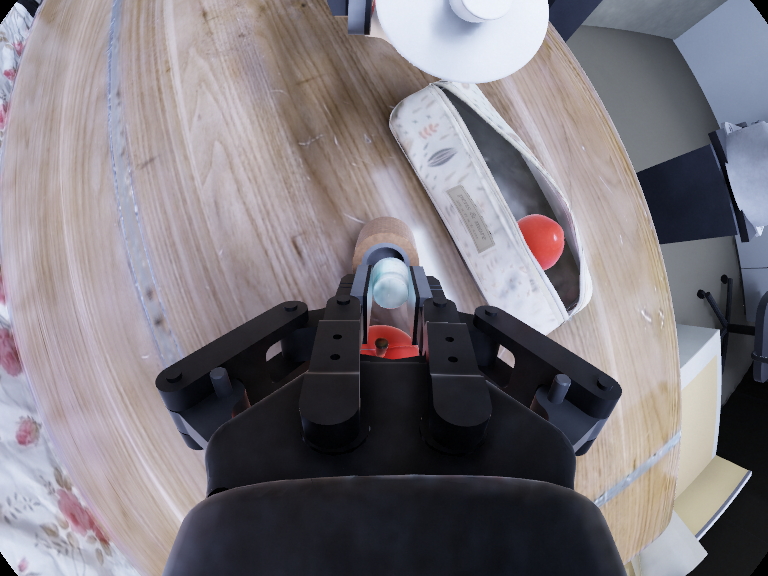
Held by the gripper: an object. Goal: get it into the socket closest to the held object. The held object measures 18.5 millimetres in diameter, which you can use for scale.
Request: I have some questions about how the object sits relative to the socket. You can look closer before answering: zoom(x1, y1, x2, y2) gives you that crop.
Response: zoom(340, 200, 440, 300)
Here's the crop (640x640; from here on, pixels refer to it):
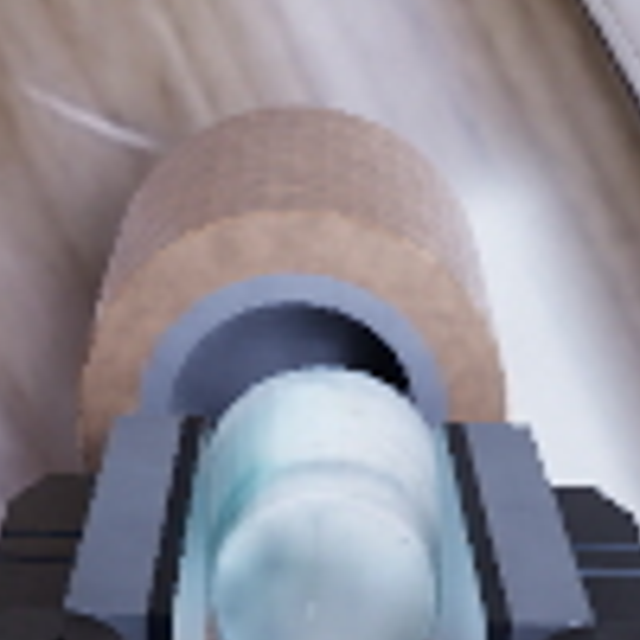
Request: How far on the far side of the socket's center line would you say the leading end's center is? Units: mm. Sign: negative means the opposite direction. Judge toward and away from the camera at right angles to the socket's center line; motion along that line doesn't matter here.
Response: +3
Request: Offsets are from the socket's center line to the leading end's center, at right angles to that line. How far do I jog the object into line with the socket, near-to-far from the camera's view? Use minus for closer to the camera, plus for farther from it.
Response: -3 mm
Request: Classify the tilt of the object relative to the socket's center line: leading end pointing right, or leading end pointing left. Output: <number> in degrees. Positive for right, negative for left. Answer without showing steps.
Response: -0.3
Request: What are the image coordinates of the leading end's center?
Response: (322, 478)
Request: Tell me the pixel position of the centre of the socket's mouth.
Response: (292, 419)
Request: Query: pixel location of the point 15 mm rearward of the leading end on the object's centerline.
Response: (323, 567)
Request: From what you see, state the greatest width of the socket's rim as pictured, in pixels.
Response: 249 px
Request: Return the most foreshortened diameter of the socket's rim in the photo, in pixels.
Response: 227 px
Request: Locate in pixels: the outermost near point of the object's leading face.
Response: (324, 368)
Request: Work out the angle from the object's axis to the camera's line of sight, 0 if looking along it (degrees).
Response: 25.1°
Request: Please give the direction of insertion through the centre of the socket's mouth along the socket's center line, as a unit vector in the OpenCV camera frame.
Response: [0.02, -0.46, 0.89]
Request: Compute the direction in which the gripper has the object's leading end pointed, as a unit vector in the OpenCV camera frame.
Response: [0.01, -0.46, 0.89]
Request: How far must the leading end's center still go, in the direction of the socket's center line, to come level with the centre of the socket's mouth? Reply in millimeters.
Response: 4 mm
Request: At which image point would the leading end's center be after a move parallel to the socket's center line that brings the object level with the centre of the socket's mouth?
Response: (322, 454)
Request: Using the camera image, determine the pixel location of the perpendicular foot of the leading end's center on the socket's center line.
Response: (291, 442)
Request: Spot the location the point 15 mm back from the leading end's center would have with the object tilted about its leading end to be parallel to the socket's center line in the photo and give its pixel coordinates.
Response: (322, 567)
